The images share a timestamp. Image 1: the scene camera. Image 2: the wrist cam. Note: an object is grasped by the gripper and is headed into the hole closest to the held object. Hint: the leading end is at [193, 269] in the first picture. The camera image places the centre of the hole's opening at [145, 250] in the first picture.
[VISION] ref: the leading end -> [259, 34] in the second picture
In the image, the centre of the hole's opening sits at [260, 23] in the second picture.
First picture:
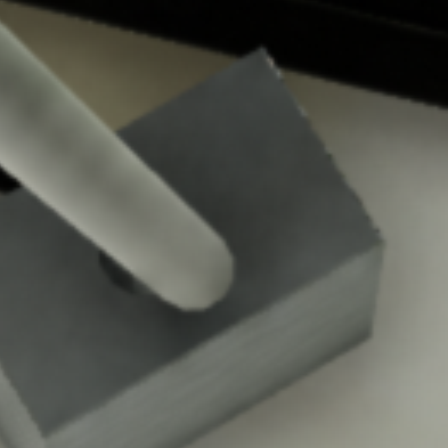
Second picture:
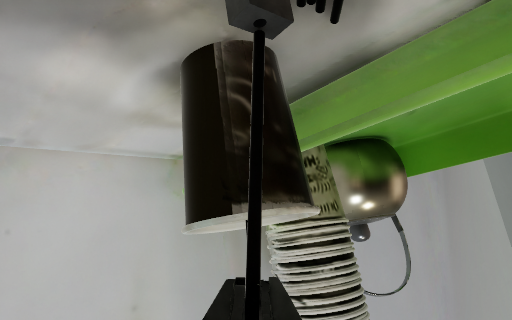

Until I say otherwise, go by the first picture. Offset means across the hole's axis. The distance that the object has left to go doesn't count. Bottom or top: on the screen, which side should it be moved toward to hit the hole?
top
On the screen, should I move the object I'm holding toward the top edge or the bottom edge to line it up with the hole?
top
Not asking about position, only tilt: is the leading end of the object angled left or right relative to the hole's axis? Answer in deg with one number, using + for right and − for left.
7
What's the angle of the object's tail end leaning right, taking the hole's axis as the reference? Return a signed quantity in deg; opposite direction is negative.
-7
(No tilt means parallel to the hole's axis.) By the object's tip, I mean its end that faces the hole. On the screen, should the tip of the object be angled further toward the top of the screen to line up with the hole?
No
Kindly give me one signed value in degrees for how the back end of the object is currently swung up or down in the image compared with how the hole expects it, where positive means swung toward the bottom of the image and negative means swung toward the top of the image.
+8°
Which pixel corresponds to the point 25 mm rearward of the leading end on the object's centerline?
[133, 216]
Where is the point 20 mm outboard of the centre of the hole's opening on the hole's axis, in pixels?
[145, 152]
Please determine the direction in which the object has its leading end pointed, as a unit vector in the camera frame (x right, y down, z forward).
[0.18, 0.12, 0.98]
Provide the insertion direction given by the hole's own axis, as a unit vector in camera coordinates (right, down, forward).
[0.06, 0.26, 0.96]
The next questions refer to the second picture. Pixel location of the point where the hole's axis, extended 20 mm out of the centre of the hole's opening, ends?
[268, 73]
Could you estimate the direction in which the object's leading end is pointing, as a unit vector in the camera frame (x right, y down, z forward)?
[0.02, -0.95, 0.31]
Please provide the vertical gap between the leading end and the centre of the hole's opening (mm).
2
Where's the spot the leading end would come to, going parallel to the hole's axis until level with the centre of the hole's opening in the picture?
[258, 28]
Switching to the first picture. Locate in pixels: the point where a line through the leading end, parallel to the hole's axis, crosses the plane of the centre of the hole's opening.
[192, 279]
